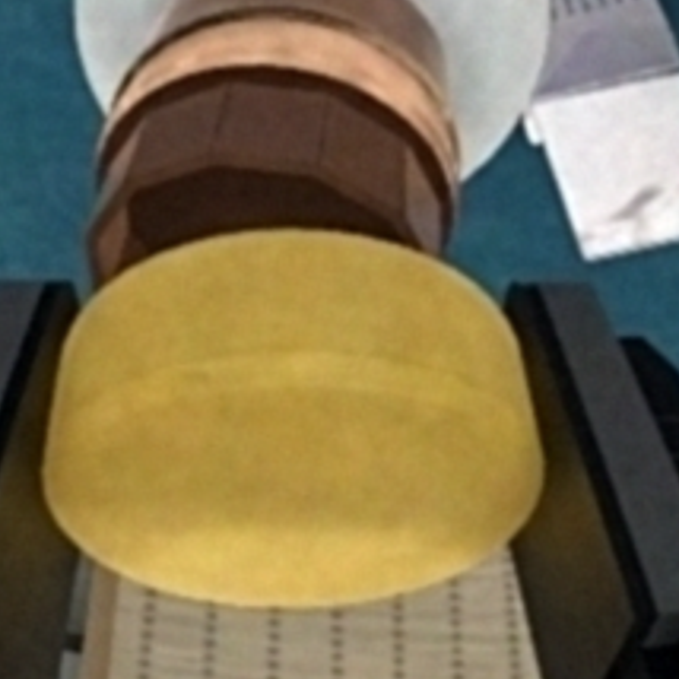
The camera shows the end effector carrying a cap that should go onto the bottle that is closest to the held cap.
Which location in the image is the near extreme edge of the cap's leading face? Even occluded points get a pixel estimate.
x=320, y=220
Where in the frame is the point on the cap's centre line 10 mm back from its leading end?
x=293, y=484
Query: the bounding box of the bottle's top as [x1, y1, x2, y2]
[84, 153, 437, 390]
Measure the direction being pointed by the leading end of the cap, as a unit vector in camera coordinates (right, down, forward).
[-0.11, -0.72, 0.69]
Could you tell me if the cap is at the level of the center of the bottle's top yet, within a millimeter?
no
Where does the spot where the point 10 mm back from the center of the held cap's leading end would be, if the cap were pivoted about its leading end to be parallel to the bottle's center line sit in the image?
x=279, y=485
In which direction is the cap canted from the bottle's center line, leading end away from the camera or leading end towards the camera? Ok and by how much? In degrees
2° away
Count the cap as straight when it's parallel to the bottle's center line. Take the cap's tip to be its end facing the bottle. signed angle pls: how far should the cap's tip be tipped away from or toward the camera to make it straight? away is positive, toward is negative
-2°
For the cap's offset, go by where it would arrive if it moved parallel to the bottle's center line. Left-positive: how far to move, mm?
4.2 mm
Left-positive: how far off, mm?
-4.2 mm
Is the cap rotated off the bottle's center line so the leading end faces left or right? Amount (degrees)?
6° left
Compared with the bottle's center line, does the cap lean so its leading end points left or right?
left
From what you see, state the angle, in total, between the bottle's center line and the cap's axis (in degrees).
7
